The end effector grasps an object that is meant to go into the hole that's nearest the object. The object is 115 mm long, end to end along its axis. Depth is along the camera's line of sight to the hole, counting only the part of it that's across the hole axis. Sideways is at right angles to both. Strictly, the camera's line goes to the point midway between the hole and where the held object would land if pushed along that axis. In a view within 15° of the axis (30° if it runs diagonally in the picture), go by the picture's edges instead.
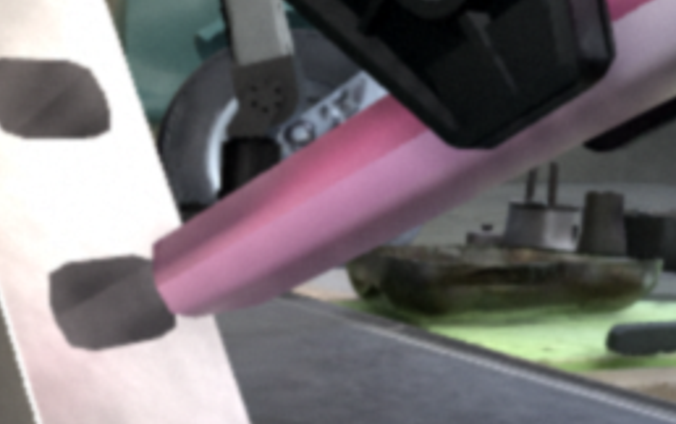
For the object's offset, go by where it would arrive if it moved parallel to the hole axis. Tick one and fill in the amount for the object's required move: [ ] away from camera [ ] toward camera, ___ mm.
Toward camera, 1.3 mm
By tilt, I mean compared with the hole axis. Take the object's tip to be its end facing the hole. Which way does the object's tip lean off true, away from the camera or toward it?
Away
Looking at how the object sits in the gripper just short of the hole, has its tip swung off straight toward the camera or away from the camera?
Its tip has swung 4° away from the camera.
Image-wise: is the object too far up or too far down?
Too far down
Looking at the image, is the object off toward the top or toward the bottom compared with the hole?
It's off toward the bottom of the image.
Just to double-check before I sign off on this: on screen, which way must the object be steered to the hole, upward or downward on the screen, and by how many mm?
Upward, 2.9 mm
